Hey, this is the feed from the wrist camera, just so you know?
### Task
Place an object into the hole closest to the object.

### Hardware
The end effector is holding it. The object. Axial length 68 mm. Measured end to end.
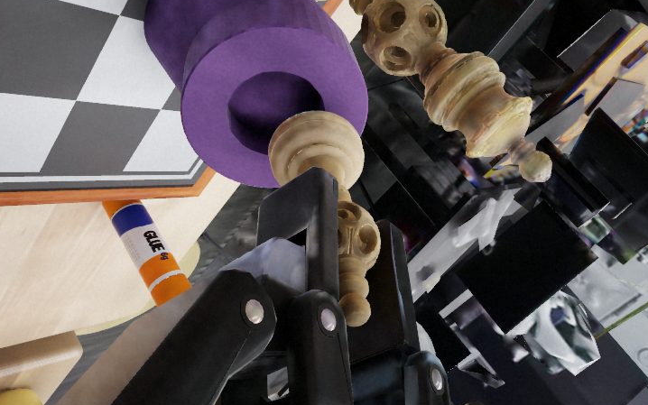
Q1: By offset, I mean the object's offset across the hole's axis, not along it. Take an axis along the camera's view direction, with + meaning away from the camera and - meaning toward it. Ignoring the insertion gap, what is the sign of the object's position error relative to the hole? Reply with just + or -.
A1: +
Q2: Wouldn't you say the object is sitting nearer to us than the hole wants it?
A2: No
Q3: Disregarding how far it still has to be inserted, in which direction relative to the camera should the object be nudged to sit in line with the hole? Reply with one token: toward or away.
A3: toward
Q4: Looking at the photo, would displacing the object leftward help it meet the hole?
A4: Yes
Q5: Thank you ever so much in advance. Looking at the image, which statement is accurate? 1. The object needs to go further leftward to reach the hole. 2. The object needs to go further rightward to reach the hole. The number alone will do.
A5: 1
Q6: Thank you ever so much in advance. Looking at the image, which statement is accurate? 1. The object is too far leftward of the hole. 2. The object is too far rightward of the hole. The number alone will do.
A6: 2
